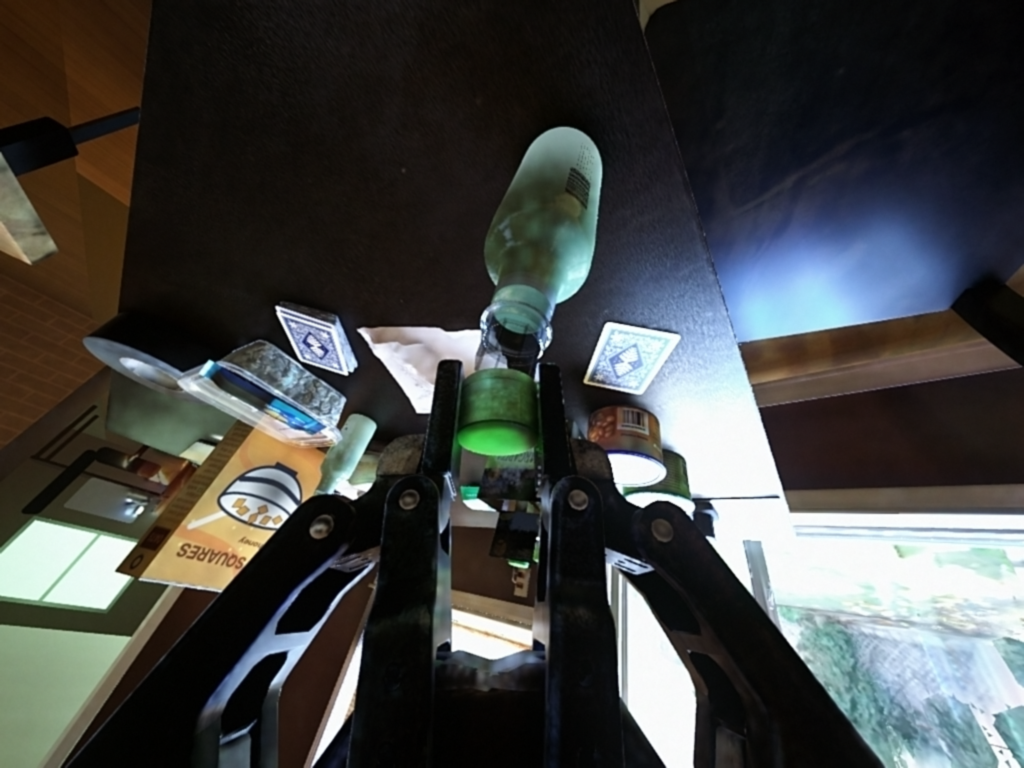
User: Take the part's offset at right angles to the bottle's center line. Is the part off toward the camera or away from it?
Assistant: away

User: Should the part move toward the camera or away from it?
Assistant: toward

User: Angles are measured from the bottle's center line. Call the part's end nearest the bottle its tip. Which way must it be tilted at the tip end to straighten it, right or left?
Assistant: right
